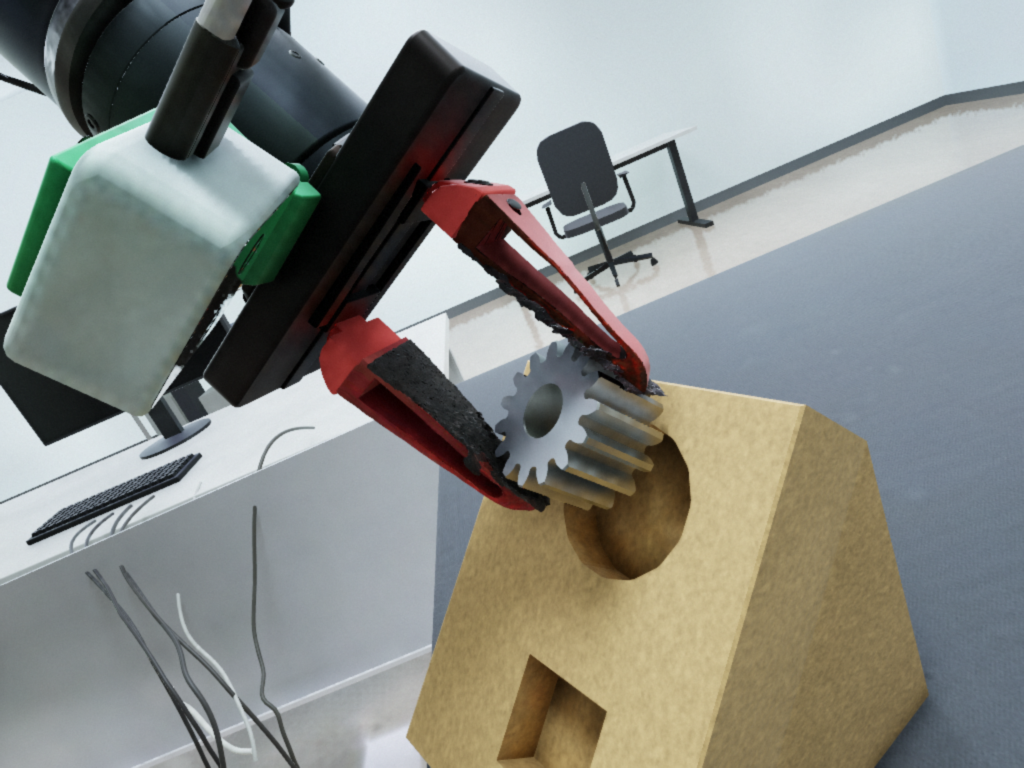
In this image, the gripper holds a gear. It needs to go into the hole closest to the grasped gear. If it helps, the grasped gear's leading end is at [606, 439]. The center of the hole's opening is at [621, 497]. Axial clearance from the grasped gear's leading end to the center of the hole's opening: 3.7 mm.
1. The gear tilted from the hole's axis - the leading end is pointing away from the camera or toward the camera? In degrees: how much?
Toward, 5°
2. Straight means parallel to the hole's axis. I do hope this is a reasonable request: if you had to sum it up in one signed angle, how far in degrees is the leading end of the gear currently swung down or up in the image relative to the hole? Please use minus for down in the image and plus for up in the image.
-3°
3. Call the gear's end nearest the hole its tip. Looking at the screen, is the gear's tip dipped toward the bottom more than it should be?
Yes
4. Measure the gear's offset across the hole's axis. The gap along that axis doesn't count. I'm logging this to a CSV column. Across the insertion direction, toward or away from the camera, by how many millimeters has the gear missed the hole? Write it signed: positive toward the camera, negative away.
-8.7
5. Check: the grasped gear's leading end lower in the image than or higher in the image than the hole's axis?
Higher
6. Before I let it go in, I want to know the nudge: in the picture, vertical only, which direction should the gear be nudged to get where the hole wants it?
Down
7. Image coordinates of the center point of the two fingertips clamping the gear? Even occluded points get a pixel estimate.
[594, 445]
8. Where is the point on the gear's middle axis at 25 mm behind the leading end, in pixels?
[543, 411]
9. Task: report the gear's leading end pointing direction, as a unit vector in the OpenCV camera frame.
[0.77, 0.35, 0.54]
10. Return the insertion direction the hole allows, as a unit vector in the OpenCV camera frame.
[0.74, 0.29, 0.61]
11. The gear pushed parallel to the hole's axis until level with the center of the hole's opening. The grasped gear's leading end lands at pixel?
[614, 442]
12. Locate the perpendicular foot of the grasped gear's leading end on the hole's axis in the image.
[613, 495]
